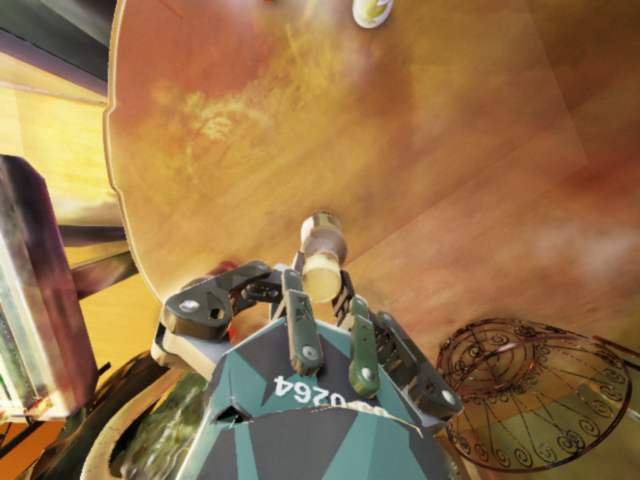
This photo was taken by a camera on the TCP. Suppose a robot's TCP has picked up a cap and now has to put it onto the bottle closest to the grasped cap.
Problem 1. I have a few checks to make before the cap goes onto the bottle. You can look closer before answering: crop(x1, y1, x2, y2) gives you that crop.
crop(280, 210, 380, 310)
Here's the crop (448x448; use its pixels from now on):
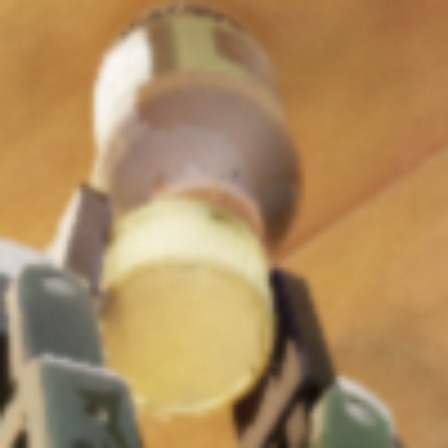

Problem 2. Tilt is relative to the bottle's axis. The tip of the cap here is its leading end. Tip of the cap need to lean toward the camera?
No

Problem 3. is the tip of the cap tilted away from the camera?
no

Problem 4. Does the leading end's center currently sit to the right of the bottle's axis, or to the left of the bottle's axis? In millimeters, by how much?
left, 5 mm

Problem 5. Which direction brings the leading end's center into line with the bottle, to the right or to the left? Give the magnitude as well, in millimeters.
right, 5 mm

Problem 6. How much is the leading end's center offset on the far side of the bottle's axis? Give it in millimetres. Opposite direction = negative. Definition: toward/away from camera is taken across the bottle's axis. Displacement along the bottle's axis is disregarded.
0

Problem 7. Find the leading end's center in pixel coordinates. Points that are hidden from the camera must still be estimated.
(179, 280)

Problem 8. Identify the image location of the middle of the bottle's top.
(204, 265)

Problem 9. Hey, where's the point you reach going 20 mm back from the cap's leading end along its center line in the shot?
(181, 336)

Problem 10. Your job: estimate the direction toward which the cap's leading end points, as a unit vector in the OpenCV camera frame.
[-0.02, -0.32, 0.95]

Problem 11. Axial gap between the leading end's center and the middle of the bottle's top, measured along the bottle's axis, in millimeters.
8 mm

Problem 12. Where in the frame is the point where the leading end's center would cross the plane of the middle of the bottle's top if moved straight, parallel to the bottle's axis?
(179, 264)

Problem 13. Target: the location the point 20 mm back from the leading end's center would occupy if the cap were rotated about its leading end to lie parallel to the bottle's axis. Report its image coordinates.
(180, 328)
